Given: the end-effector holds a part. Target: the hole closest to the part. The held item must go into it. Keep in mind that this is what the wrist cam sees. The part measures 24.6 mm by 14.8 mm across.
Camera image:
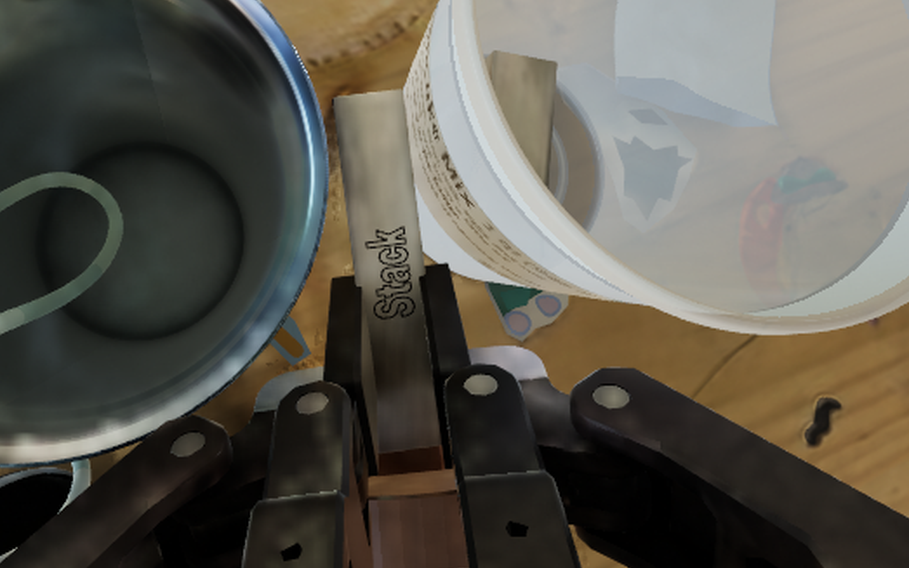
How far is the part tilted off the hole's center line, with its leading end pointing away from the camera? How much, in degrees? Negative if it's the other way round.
+11

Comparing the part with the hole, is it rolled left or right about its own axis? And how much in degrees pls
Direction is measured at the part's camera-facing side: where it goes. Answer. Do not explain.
Left, 3°

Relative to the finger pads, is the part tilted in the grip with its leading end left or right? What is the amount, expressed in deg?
0°

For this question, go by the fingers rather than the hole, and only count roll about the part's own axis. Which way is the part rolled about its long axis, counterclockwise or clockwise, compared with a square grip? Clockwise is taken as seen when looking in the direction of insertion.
Counterclockwise

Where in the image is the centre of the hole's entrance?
(409, 457)

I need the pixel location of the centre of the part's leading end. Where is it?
(406, 428)

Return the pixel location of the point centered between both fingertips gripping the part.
(395, 310)

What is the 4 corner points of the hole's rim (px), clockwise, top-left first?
(365, 449), (438, 441), (461, 468), (374, 476)

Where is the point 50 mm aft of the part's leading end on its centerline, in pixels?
(379, 210)

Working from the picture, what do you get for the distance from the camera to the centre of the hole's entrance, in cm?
16.8 cm

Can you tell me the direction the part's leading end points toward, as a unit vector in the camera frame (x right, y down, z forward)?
[0.12, 0.99, 0.03]

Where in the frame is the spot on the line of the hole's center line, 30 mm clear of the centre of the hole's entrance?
(398, 322)

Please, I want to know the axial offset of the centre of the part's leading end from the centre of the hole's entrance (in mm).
6.2 mm

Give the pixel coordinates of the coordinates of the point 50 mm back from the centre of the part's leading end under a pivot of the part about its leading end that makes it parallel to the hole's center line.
(388, 211)

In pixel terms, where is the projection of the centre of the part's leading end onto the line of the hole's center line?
(407, 429)

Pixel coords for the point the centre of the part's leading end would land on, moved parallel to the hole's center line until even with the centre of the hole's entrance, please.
(409, 457)
